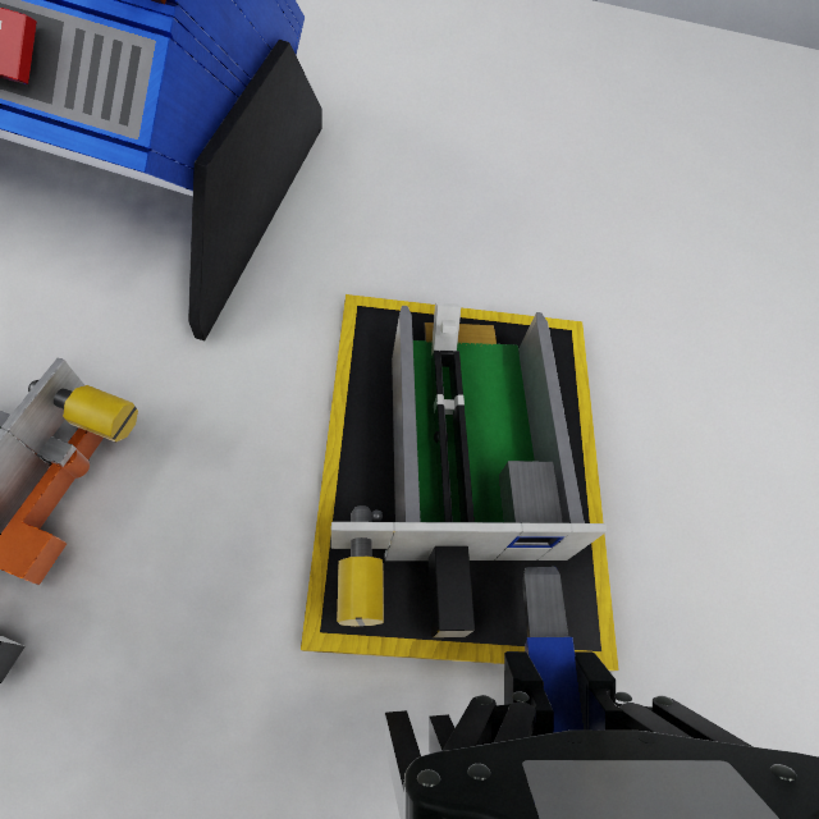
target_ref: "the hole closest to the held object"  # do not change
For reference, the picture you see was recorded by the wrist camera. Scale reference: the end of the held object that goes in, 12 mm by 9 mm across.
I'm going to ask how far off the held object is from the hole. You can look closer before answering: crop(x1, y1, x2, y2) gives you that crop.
crop(430, 470, 680, 720)
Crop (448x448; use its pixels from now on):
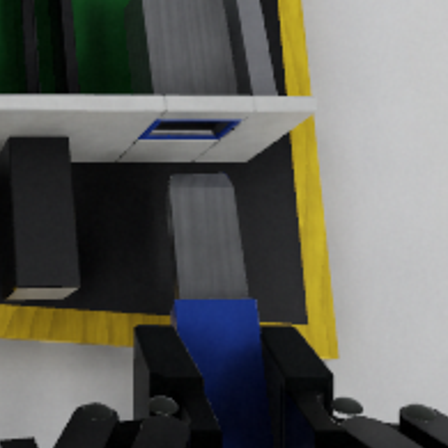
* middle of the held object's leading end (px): (197, 179)
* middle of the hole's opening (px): (189, 130)
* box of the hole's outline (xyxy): [148, 122, 231, 137]
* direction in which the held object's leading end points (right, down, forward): [0.01, -0.83, 0.55]
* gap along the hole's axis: 9.4 mm
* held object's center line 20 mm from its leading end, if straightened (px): (212, 290)
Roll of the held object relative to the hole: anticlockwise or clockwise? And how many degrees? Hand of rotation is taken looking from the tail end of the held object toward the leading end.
13° anticlockwise
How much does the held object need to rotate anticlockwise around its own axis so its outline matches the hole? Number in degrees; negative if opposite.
-13
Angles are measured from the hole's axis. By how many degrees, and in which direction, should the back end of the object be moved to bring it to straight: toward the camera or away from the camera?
5°, away from the camera
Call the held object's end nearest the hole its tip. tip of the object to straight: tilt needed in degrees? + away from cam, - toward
-5°
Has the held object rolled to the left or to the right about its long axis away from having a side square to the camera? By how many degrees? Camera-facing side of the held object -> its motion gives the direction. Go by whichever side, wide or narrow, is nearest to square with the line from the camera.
6° right
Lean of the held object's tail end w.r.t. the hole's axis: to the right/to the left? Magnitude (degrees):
1° left
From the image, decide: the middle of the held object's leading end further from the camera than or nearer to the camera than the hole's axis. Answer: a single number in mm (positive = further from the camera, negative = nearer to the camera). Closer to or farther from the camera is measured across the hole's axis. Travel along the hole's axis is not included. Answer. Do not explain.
0.4
